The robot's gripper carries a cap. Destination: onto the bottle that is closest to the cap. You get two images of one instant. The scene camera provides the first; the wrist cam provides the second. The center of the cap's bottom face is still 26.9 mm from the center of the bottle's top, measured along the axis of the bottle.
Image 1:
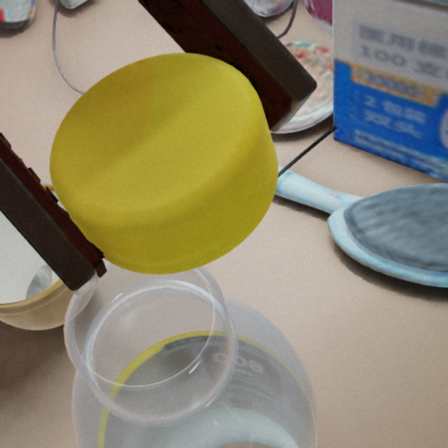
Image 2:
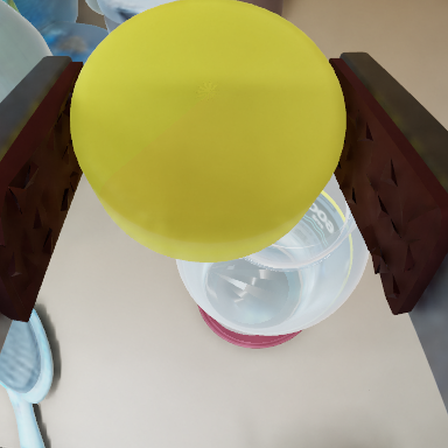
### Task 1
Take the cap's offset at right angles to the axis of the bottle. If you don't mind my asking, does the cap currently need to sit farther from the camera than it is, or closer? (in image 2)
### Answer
farther
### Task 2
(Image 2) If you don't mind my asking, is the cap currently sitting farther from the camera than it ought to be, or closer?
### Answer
closer
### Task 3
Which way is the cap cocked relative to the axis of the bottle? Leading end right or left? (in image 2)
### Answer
Left
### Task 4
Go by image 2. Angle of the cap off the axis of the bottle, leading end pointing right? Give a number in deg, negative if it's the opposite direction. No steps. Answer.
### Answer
-5
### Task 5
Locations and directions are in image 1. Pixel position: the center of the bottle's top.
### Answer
[141, 317]
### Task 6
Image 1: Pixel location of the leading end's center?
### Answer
[173, 185]
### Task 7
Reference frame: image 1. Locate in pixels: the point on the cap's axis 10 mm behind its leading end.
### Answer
[158, 153]
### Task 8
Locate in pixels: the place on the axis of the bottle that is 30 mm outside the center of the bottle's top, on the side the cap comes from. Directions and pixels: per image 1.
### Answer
[102, 244]
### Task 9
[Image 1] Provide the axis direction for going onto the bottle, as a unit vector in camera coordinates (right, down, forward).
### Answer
[0.29, 0.55, 0.79]
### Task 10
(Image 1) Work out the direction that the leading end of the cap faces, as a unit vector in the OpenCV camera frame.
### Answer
[0.37, 0.51, 0.78]
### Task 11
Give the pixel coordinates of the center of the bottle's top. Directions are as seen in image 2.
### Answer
[294, 178]
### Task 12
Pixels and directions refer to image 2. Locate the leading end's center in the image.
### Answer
[206, 145]
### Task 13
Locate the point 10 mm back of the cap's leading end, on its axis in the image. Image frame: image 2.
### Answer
[208, 118]
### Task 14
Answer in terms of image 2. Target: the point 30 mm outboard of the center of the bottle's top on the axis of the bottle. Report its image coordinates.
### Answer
[315, 113]
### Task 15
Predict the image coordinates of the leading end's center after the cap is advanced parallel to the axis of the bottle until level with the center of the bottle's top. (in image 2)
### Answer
[213, 196]
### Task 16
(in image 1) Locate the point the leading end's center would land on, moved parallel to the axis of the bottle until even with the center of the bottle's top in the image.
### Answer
[197, 257]
